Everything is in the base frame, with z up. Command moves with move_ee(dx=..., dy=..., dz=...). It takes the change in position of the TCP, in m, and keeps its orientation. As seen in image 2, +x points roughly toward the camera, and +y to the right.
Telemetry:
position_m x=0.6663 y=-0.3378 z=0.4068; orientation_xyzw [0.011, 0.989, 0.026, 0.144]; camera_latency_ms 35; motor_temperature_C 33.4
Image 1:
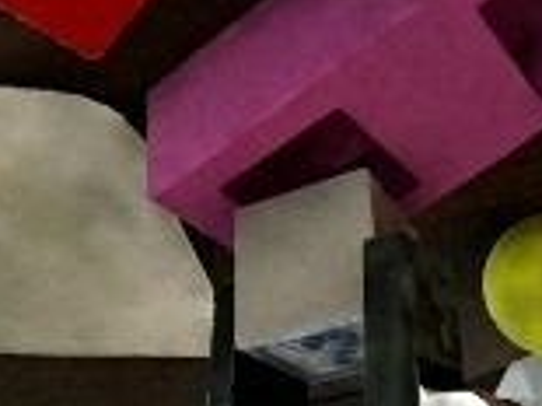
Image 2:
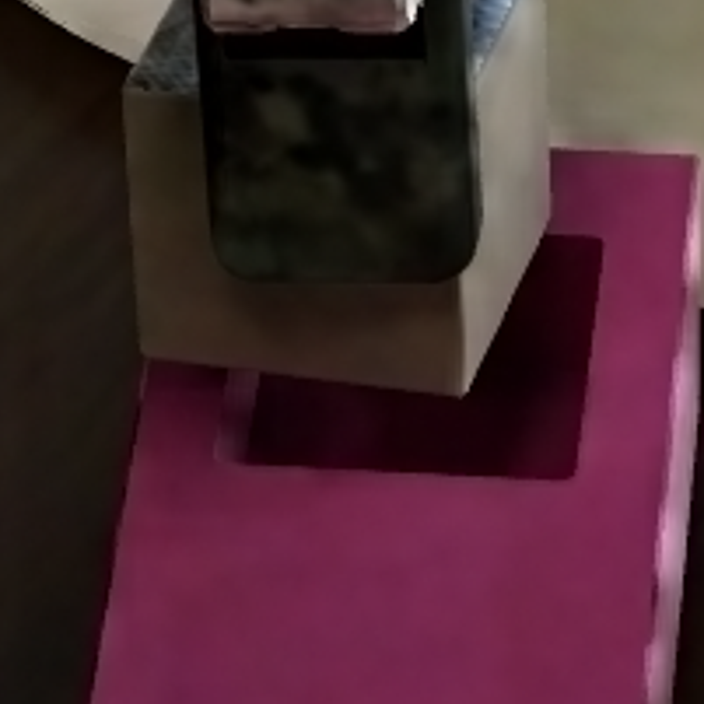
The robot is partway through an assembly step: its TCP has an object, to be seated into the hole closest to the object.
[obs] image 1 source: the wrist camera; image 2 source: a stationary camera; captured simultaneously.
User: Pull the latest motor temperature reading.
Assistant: 33.4 C

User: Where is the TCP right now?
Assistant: x=0.6663 y=-0.3378 z=0.4068

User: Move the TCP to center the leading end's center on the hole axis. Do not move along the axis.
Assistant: move_ee(dx=0.0036, dy=0.0056, dz=0.0000)
